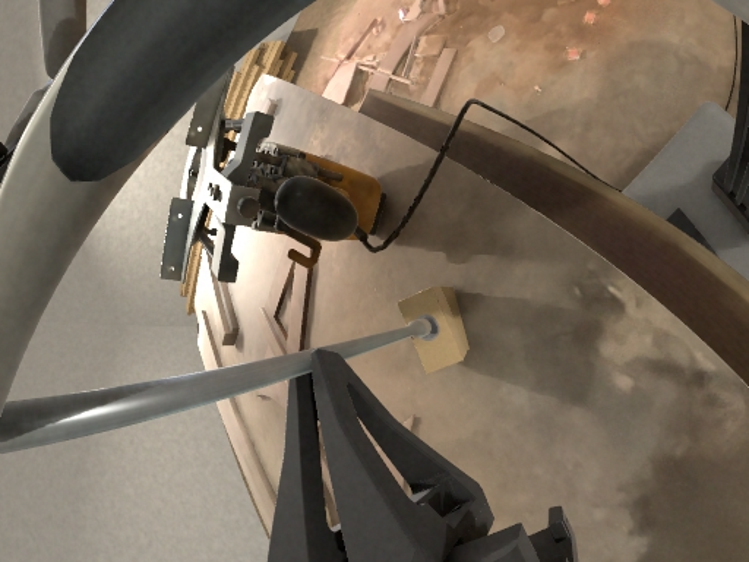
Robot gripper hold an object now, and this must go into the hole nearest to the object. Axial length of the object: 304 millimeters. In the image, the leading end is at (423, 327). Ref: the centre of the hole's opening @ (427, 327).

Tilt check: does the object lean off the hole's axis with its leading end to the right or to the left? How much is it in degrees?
2 deg right

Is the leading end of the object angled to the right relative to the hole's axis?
Yes

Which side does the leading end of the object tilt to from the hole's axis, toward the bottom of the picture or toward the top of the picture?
Down

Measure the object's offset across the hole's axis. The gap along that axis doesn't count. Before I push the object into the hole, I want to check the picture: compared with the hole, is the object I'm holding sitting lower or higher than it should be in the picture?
higher

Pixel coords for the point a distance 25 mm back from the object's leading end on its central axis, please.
(416, 328)

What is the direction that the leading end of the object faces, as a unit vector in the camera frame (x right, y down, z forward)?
[0.35, 0.08, 0.93]

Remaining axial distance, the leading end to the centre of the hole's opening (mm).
Unclear when looking along the axis: roughly 4 to 38 mm. A side view would settle it.

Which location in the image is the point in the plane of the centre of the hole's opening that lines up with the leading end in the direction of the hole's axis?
(427, 324)
